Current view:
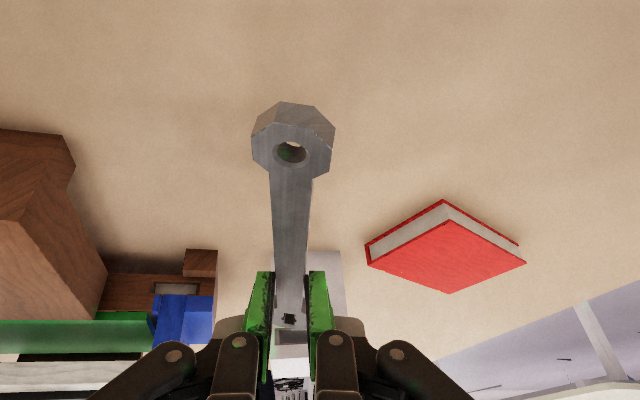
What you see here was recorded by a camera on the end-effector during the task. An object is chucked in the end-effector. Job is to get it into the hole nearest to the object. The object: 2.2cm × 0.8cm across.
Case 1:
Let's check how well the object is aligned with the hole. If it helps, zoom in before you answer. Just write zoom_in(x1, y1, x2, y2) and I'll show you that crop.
zoom_in(240, 270, 360, 390)
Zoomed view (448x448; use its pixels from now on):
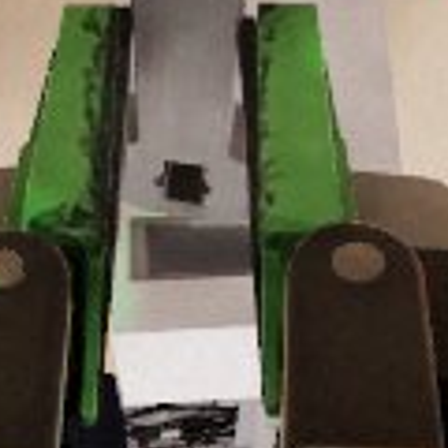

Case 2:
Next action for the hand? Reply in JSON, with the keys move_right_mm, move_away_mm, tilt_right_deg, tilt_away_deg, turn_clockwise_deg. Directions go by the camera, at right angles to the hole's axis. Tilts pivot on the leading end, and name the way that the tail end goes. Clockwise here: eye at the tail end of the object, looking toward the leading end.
{"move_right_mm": 3.9, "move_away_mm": 1.6, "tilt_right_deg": -1, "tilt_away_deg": 1, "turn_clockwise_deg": -12}
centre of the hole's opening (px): [210, 245]
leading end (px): [187, 191]
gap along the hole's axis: 3.34 cm
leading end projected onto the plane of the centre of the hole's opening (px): [188, 255]
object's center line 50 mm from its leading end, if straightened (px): [184, 57]
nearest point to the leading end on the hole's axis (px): [212, 180]
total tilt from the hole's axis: 1.2°
